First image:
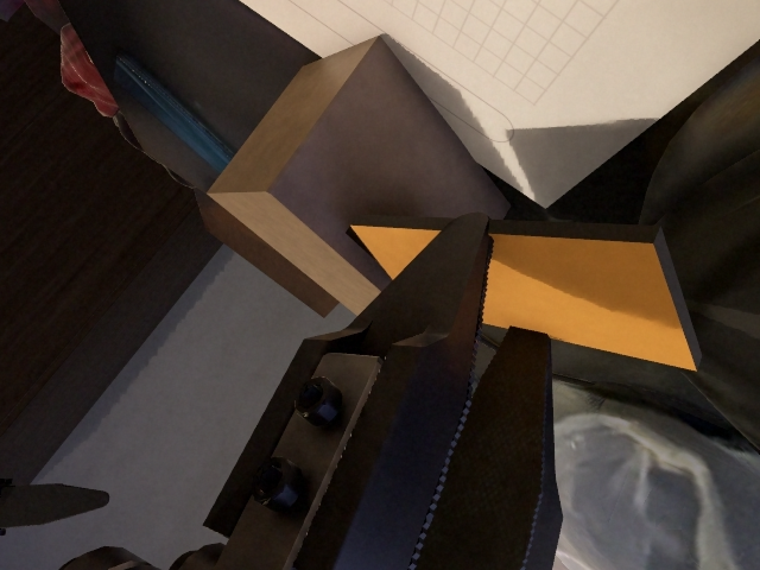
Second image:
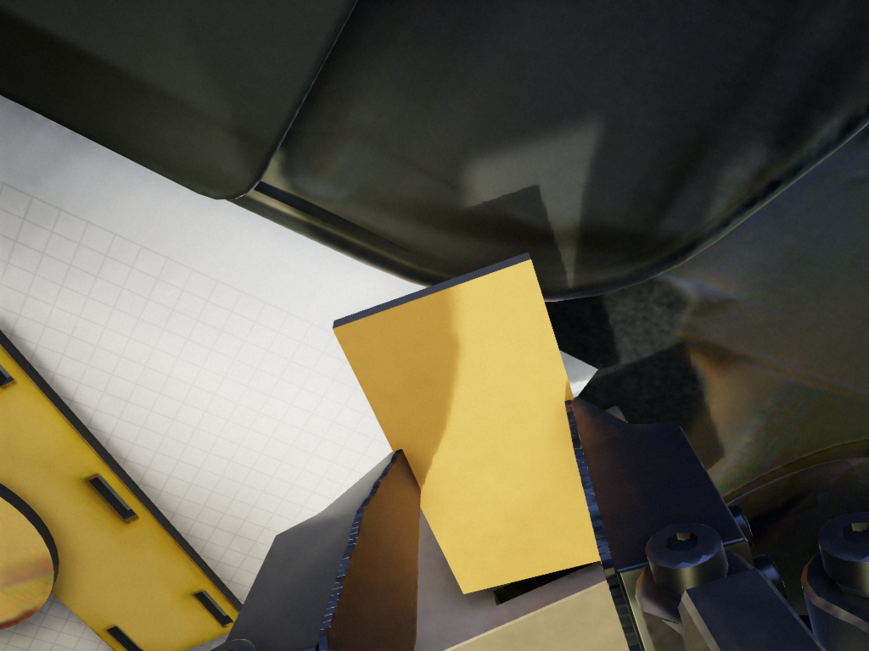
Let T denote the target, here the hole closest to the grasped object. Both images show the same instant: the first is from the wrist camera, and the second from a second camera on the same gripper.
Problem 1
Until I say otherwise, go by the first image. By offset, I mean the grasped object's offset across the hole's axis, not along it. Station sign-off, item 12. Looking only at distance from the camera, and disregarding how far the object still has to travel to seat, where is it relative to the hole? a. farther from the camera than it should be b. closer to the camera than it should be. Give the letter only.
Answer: b

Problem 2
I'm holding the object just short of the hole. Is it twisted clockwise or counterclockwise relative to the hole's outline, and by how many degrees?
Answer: Clockwise, 4 degrees.

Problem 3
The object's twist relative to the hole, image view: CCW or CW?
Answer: CW

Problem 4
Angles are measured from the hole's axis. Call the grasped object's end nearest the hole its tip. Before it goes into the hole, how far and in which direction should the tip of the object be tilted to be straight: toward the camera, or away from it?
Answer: 8° away from the camera

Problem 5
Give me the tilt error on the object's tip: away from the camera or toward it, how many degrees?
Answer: Toward the camera, 8°

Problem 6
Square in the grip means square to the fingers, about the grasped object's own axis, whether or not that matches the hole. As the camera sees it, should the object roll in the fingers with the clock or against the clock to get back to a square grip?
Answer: with the clock
